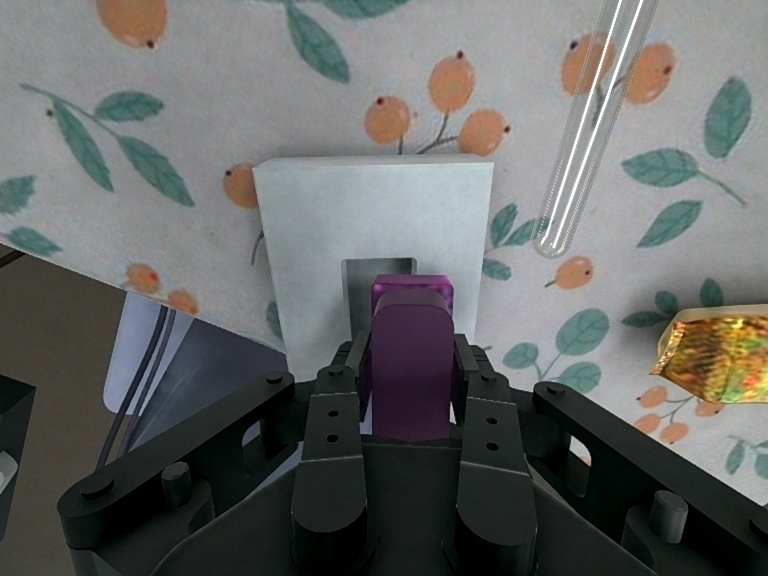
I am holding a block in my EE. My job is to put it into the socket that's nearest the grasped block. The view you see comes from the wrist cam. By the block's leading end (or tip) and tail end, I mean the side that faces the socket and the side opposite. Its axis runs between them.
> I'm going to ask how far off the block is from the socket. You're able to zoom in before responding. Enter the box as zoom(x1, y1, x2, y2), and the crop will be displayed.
zoom(260, 230, 500, 470)
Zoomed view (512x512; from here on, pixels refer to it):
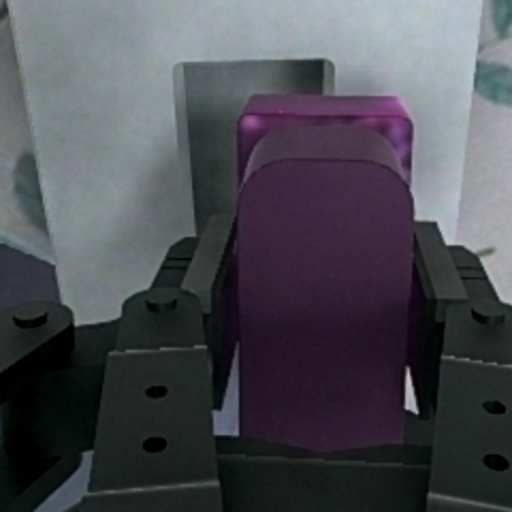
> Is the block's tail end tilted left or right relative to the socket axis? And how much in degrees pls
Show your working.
Leading end at (321, 238)
30 mm back along its center line: (322, 302)
If it were straight, that would be at (335, 334)
The difference has a component of 11.2 px left
At about 5.54 px/mm, that's 11.2 / 5.54 = 2.0 mm
Its tail end leans asin(2.0 / 30) = 4° that way, so its leading end points right
=> 4° left
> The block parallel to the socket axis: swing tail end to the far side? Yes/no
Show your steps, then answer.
If it were straight, the block would be seen about 36° from end-on
It's seen about 22° from end-on
Its tail end leans 36 - 22 = 14° to the near side, so its leading end points to the far side
=> yes
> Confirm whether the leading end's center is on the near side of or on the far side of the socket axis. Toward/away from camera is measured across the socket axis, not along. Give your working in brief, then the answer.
Leading end at (321, 238), socket at (256, 192)
Gap along the axis ≈ 14.5 mm
Pushed straight in, it lands at (315, 201)
Its miss has a component of 14.5 px to the far side
Scale that way ≈ 3.62 px/mm
Offset = 14.5 / 3.62 = 4.0 mm
=> far side
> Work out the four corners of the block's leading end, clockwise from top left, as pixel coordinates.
(245, 93), (403, 95), (390, 371), (247, 365)
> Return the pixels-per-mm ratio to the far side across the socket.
3.7
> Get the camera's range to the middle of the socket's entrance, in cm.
17.6 cm
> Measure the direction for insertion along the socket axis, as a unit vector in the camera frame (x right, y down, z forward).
[-0.02, -0.45, 0.89]
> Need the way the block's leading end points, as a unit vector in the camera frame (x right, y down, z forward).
[0.07, -0.24, 0.97]
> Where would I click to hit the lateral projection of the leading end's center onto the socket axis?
(257, 228)
